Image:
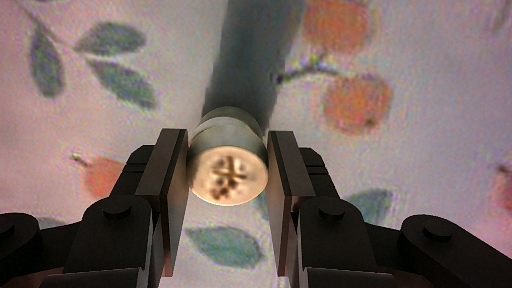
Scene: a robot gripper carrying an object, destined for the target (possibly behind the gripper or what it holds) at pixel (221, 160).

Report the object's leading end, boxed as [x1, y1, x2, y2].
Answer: [187, 123, 267, 184]

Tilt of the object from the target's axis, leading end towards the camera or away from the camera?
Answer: towards

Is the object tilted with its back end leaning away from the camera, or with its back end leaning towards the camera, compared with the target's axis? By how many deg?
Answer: 14° away

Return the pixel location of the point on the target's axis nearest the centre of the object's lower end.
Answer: (219,169)

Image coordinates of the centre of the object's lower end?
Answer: (227,155)

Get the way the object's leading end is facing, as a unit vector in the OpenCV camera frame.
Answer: [-0.05, -0.60, 0.80]

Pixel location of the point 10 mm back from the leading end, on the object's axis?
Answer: (227,177)

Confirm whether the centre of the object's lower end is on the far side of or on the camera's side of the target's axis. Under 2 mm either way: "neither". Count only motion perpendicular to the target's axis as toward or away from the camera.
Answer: camera's side

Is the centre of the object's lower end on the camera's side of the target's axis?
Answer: yes

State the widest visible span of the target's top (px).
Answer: 73

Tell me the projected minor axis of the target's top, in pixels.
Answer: 66

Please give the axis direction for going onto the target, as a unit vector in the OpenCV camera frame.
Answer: [0.03, -0.36, 0.93]

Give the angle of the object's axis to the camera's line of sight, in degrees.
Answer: 39

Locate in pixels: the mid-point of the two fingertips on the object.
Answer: (227,170)

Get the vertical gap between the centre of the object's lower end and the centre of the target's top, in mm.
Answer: 7.1

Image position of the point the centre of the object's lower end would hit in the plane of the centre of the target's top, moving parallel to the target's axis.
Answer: (229,147)

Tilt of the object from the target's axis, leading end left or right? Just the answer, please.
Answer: left

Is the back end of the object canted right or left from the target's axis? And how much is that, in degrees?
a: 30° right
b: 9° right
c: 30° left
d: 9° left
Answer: b
